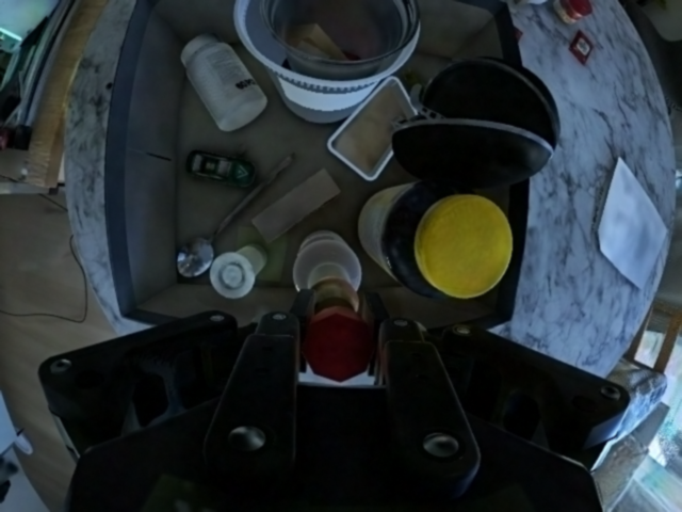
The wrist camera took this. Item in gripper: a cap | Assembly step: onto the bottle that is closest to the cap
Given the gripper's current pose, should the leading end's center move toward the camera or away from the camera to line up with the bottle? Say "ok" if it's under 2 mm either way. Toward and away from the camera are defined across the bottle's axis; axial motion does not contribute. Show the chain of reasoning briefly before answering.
Leading end at (338, 337), bottle at (334, 316)
Gap along the axis ≈ 20.7 mm
Pushed straight on, it lands at (334, 317)
Its miss has a component of 1.0 px away from the camera
Scale that way ≈ 2.14 px/mm
Offset = 1.0 / 2.14 = 0.5 mm
Answer: ok

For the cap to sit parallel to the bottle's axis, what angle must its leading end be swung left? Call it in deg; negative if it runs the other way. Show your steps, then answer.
Leading end at (338, 337)
10 mm back along its center line: (338, 345)
If it were straight, that would be at (340, 349)
The difference has a component of 1.0 px left
At about 2.94 px/mm, that's 1.0 / 2.94 = 0.3 mm
Its back end leans asin(0.3 / 10) = 2° that way, so its leading end points right
Answer: 2

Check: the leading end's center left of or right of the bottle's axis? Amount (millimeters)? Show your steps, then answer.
Leading end at (338, 337), bottle at (334, 316)
Gap along the axis ≈ 20.7 mm
Pushed straight on, it lands at (334, 317)
Its miss has a component of 0.4 px left
Scale that way ≈ 2.3 px/mm
Offset = 0.4 / 2.3 = 0.2 mm
Answer: 0.2 mm left

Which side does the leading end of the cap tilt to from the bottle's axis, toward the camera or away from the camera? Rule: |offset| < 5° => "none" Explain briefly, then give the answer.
Leading end at (338, 337)
10 mm back along its center line: (338, 345)
If it were straight, that would be at (340, 349)
The difference has a component of 4.1 px toward the camera
At about 2.6 px/mm, that's 4.1 / 2.6 = 1.6 mm
Its back end leans asin(1.6 / 10) = 9° that way, so its leading end points away from the camera
Answer: away
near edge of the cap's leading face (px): (332, 306)
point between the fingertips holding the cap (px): (338, 311)
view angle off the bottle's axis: 21°
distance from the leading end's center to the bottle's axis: 0.5 mm
